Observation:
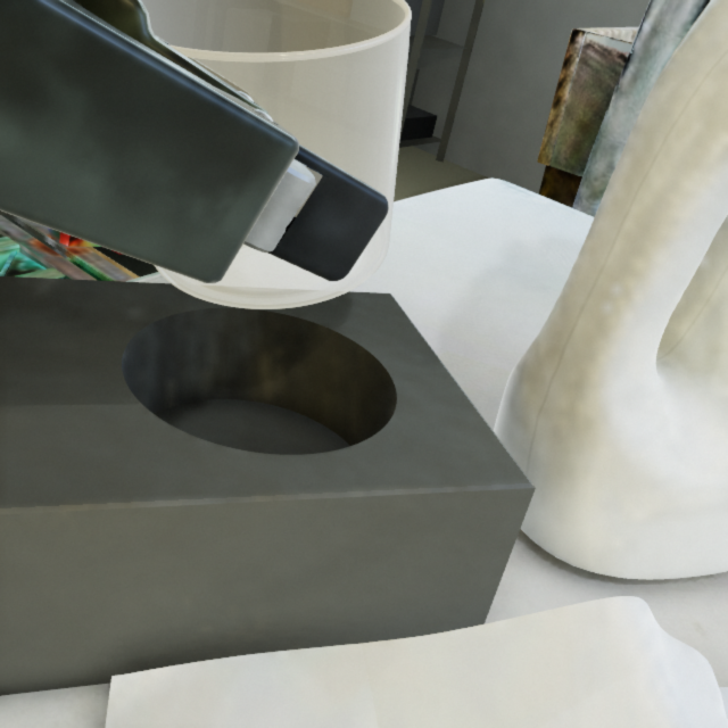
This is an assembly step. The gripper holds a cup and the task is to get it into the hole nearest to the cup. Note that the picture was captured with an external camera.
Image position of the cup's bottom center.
(270, 251)

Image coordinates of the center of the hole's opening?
(263, 372)

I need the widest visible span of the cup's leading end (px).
229

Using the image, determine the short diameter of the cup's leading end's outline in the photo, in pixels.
113

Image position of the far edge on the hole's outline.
(272, 311)

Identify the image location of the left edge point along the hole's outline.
(125, 349)

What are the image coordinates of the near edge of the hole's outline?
(250, 451)

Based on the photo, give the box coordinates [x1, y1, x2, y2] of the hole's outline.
[122, 307, 395, 454]

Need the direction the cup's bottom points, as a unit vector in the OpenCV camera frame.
[-0.03, 0.80, 0.60]

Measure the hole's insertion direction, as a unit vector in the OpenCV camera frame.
[-0.20, 0.85, 0.48]

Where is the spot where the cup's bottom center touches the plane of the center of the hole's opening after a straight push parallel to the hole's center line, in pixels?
(259, 317)

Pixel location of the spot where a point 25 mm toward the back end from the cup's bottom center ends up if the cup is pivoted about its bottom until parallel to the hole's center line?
(286, 156)

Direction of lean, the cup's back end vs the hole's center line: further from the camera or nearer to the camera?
Nearer

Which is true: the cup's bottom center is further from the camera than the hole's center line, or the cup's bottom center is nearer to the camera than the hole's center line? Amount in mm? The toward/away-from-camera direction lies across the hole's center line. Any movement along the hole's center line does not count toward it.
28.0 mm further

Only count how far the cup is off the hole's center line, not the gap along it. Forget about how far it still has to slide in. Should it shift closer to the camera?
Yes
